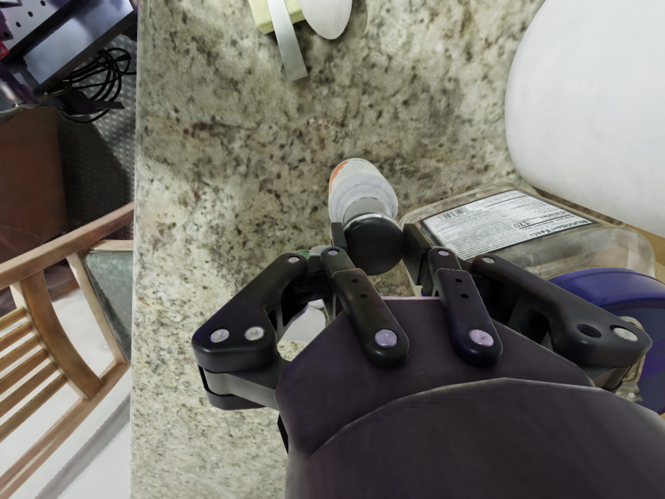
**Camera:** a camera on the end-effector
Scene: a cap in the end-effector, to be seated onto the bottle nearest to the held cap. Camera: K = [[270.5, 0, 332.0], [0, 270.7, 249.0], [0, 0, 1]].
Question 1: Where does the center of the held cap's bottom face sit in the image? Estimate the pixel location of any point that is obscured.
(369, 238)
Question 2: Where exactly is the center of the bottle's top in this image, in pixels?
(367, 220)
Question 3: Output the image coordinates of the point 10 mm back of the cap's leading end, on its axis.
(371, 246)
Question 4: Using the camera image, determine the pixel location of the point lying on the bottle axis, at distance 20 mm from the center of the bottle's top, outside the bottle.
(371, 233)
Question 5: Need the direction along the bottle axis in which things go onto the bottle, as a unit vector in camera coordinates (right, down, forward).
[-0.01, -0.45, 0.89]
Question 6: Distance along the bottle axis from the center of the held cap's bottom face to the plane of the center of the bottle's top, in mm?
5.1 mm
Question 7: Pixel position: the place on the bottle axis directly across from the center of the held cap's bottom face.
(368, 223)
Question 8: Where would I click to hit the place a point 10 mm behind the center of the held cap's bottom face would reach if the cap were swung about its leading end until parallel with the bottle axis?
(371, 245)
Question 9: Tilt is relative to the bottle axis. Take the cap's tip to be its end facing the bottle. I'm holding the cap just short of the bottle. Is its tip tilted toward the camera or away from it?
Toward the camera.
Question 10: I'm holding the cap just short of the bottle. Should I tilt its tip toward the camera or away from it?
Away from the camera.
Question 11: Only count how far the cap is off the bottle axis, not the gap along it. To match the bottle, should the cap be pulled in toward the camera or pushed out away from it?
Pulled in
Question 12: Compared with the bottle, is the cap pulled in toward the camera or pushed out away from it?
Pushed out
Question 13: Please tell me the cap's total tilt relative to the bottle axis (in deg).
5 degrees
